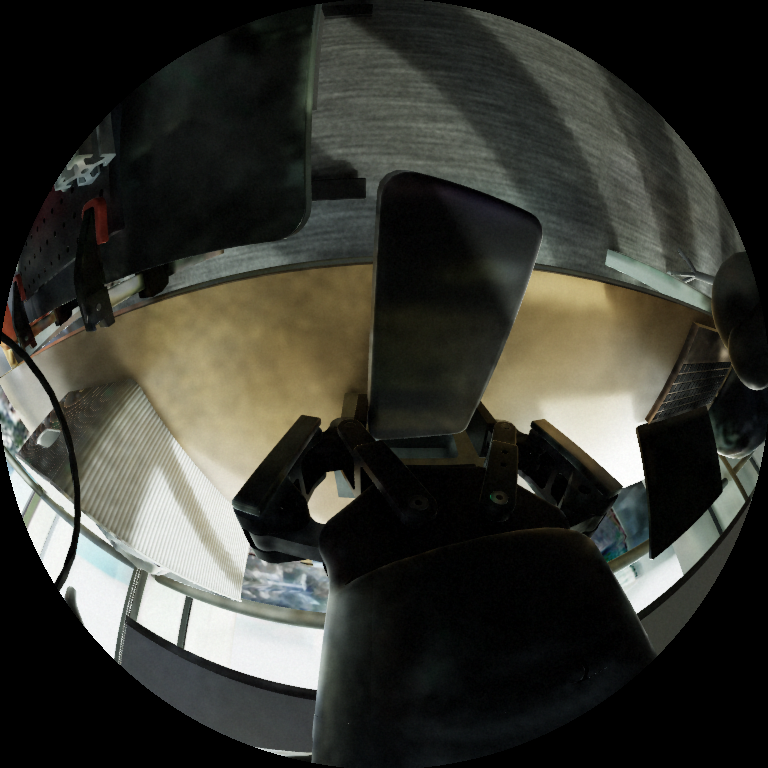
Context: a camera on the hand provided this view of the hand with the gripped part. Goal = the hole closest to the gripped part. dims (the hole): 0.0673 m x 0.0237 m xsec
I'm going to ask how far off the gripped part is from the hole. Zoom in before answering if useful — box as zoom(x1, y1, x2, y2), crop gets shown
zoom(130, 100, 590, 560)
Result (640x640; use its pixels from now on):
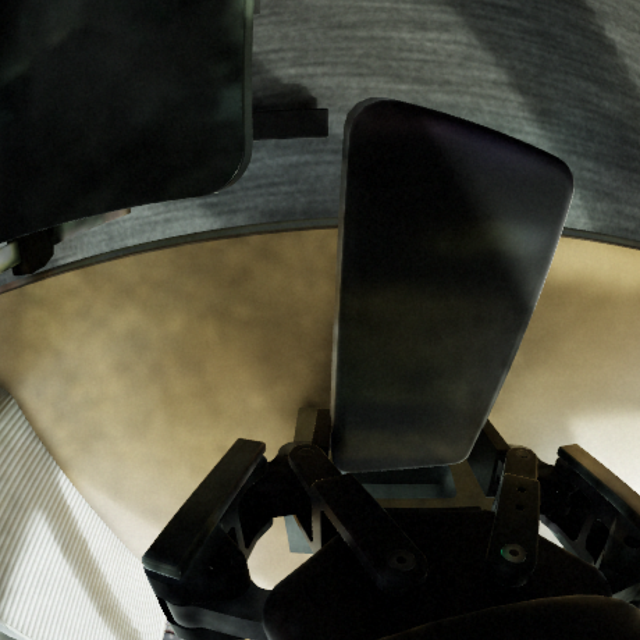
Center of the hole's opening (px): (390, 480)
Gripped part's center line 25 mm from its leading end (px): (406, 420)
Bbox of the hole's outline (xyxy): [323, 461, 458, 497]
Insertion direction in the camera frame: [-0.05, 0.79, 0.61]
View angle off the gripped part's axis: 34°
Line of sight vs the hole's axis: 40°
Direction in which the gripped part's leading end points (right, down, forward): [-0.04, 0.67, 0.75]
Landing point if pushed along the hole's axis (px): (392, 481)

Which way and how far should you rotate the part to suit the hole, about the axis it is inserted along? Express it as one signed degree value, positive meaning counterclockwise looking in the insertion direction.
-5°

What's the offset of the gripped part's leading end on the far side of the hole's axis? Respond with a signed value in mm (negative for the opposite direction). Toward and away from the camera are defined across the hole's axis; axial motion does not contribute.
-0.4

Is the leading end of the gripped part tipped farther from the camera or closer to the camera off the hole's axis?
Farther

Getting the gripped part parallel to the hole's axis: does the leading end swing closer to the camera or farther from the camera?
Closer

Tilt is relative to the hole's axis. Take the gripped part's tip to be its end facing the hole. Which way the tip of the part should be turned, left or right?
It should be turned to the right.
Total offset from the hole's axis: 1.0 mm
